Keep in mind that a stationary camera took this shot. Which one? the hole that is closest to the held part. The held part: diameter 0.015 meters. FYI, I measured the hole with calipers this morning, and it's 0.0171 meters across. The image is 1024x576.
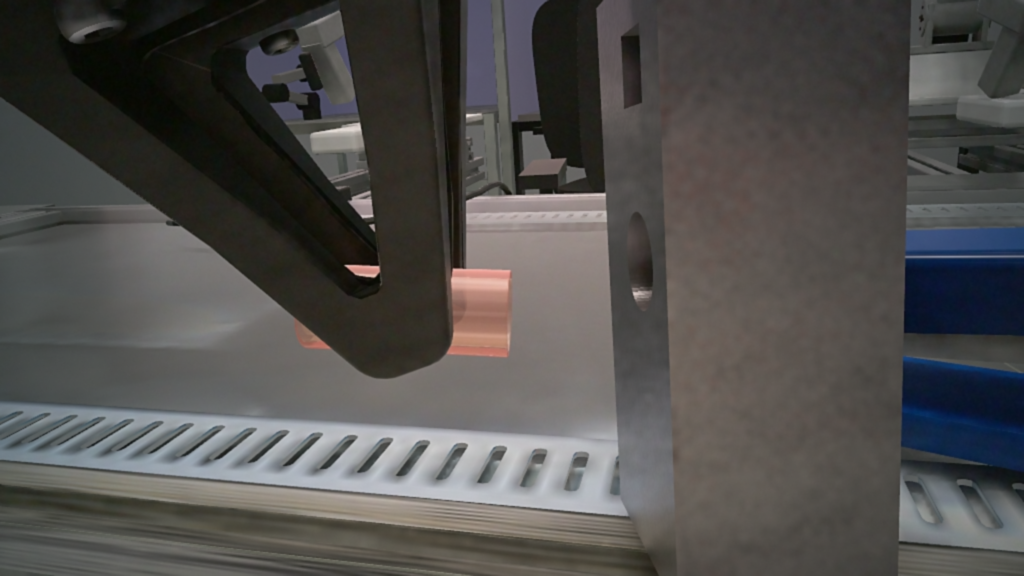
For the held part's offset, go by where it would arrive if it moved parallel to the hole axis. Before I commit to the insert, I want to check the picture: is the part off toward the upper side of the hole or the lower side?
It's off toward the lower side in the picture.

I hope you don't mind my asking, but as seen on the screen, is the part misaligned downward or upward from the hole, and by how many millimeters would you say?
Downward, 7.0 mm

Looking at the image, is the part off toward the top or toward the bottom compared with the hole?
It's off toward the bottom of the image.

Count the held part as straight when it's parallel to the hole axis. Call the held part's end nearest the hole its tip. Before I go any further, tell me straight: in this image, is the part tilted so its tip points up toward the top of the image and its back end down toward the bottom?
No

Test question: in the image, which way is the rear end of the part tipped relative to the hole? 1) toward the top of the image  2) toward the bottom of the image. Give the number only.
1

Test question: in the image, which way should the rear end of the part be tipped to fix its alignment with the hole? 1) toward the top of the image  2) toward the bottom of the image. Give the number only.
2

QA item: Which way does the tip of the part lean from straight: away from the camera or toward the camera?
The tip leans 6.5° toward the camera.

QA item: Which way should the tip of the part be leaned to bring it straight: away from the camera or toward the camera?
The tip should be leaned 6.5° away from the camera.

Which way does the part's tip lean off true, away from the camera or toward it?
Toward

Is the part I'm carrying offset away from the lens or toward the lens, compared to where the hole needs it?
It's offset away from the lens.

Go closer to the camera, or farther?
Closer.
